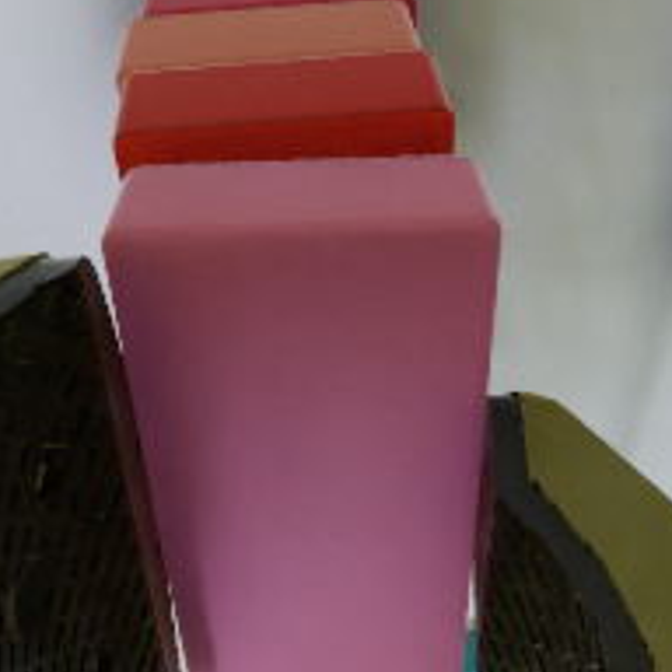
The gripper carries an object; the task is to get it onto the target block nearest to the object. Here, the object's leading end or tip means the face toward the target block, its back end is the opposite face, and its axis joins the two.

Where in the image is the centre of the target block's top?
(309, 376)
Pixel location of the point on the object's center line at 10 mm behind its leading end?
(317, 504)
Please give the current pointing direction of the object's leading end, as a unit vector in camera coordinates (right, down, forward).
[-0.05, -0.59, 0.81]
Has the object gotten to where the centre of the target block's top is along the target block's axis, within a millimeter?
No
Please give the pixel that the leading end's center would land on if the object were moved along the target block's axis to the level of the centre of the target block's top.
(311, 379)
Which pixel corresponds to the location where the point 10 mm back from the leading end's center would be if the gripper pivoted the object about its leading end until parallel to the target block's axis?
(323, 514)
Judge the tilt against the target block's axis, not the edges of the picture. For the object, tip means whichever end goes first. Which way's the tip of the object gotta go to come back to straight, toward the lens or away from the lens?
Toward
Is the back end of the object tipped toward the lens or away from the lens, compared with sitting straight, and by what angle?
Toward the lens, 8.5°
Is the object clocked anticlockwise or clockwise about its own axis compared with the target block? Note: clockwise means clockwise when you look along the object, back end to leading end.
Clockwise
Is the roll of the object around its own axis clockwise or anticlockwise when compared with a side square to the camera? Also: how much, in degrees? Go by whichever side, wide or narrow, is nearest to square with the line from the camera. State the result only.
Anticlockwise, 1.3°
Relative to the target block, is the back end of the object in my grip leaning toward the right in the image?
No
